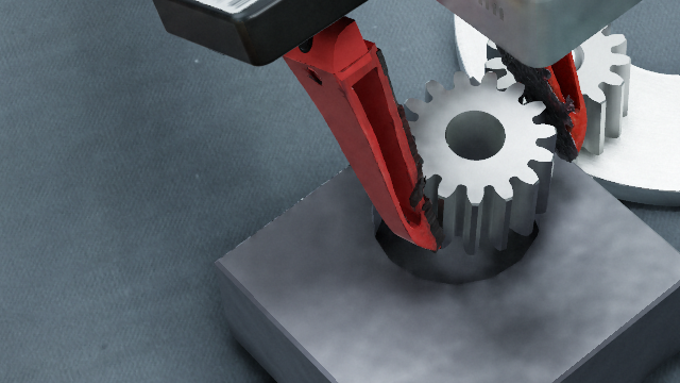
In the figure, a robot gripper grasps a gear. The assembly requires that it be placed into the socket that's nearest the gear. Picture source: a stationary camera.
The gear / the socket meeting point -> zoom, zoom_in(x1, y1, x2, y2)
zoom_in(270, 30, 600, 360)
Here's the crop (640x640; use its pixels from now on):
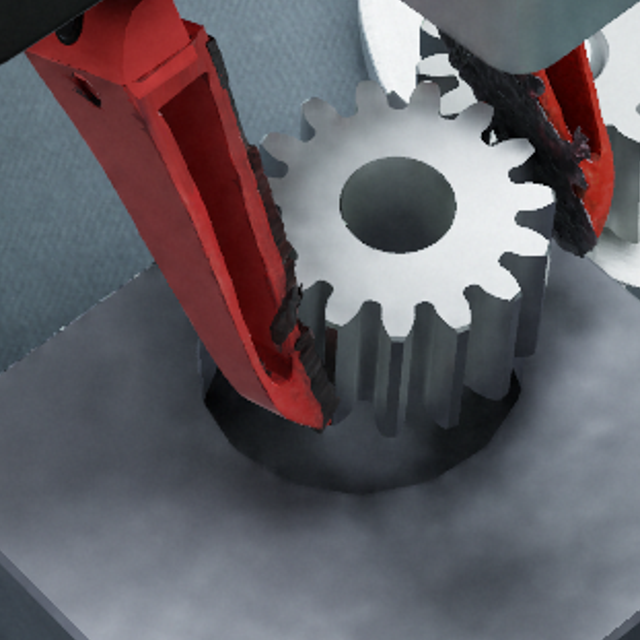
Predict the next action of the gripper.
Tilt the gear's top 4 degrees to the left and 3 degrees away from the viewer, pivoting on its lower end. Shift the gear 4.4 mm to the left and 2.1 mm toward the viewer. Then push it straight in.
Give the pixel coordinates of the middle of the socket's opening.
(360, 354)
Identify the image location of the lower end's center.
(389, 307)
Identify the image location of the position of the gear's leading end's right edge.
(542, 305)
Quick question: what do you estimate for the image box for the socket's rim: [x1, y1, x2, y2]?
[197, 223, 525, 494]
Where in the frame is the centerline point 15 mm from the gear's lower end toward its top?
(394, 247)
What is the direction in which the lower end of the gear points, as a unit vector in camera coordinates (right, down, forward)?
[0.01, 0.54, 0.84]
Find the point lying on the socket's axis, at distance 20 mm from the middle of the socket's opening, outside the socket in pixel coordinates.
(356, 271)
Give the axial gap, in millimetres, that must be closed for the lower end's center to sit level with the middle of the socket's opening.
8.1 mm
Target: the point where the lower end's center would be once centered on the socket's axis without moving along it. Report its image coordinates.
(358, 321)
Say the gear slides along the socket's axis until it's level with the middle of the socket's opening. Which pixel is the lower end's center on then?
(391, 340)
